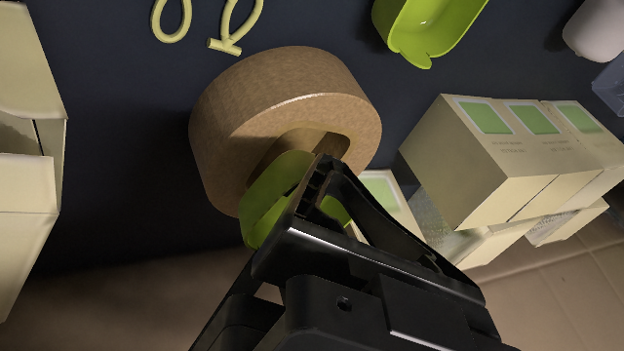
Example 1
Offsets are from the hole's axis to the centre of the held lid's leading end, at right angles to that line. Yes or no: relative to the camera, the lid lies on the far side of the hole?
No
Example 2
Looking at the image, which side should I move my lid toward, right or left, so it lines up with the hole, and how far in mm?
Right, 7.4 mm
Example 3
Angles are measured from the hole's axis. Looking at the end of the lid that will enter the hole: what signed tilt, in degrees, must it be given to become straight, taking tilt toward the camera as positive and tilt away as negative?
10°
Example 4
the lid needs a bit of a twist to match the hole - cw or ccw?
ccw
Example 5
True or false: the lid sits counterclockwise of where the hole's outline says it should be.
False.
